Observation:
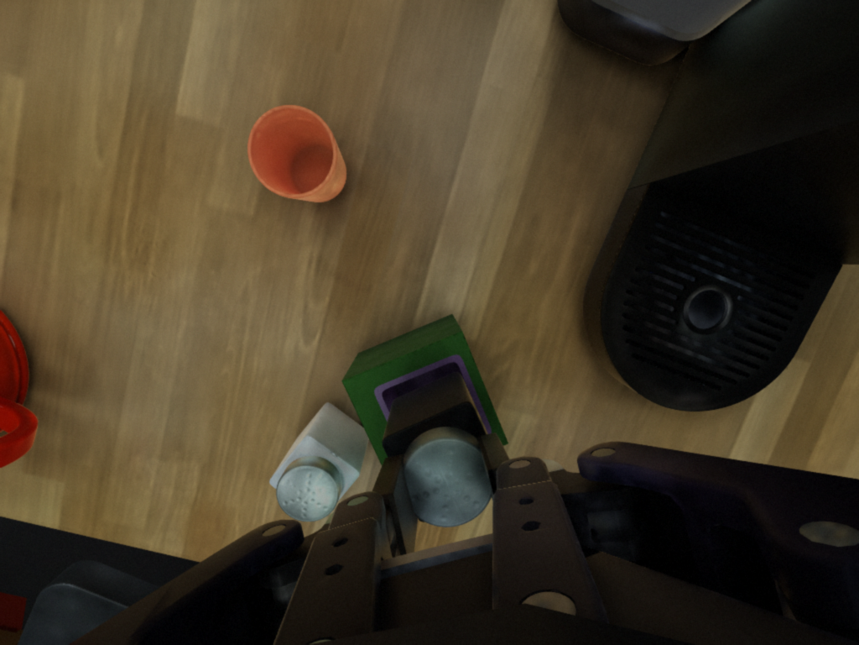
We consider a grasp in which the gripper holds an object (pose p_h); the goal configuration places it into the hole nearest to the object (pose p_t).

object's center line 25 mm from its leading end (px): (442, 437)
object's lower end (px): (439, 417)
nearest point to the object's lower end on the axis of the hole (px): (434, 418)
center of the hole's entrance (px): (433, 411)
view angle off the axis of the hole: 22°

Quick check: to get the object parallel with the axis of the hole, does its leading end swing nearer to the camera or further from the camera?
nearer

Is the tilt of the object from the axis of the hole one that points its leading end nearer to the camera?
no

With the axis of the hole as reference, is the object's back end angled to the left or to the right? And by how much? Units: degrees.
1° left

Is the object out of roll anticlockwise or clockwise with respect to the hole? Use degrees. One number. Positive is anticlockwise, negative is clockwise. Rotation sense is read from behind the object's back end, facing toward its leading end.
+2
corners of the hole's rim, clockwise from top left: (379, 391), (456, 360), (486, 431), (411, 461)

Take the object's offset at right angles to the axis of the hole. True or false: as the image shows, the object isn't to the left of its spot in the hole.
True

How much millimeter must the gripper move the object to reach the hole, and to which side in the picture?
2.7 mm to the left
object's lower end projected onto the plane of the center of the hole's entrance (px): (439, 411)

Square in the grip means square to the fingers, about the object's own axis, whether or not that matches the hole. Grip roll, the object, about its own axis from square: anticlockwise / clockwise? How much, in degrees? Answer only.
11° anticlockwise
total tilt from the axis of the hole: 4°
